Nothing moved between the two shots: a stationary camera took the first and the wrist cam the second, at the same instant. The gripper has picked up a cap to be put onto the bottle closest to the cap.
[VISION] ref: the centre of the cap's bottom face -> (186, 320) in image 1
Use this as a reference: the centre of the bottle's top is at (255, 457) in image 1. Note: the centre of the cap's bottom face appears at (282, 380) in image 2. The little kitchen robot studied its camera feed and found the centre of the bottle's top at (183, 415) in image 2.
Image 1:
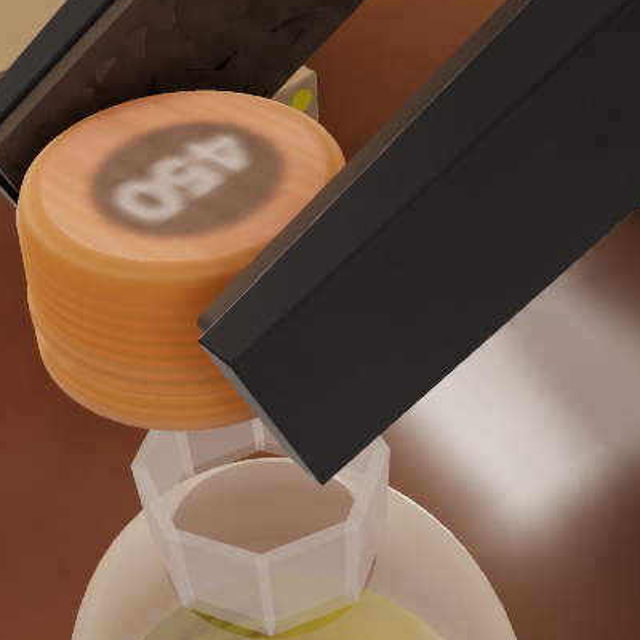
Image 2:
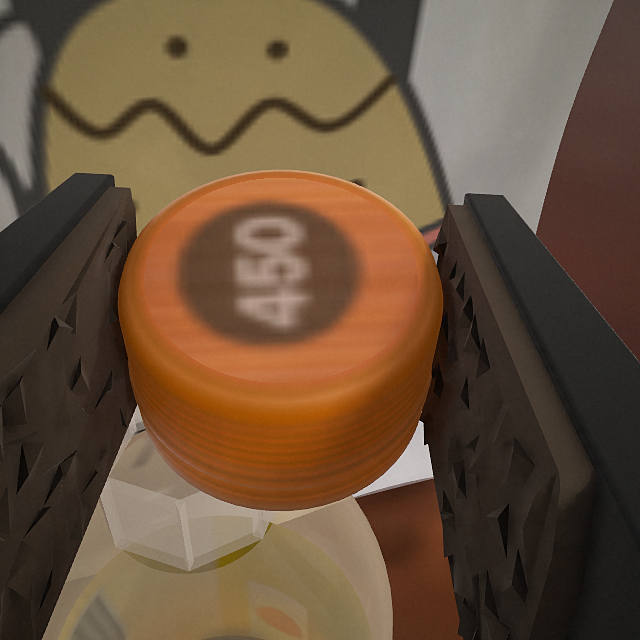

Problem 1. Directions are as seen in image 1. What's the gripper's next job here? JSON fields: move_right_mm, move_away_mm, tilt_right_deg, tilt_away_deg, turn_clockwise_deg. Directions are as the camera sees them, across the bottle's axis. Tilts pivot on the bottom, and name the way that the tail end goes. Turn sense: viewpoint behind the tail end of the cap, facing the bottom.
{"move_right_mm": 4.9, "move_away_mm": -11.4, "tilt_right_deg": -5, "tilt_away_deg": -2, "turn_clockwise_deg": 0}
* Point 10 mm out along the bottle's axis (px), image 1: (248, 397)
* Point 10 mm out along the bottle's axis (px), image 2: (176, 363)
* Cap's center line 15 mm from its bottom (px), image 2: (282, 295)
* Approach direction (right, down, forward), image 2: [-0.05, 0.69, 0.72]
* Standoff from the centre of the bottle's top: 0.0104 m
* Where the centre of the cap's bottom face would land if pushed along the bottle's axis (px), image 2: (281, 434)
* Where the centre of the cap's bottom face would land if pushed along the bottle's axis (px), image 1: (197, 383)
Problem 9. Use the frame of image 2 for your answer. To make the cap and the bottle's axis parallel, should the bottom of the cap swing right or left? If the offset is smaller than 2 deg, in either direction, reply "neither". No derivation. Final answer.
neither
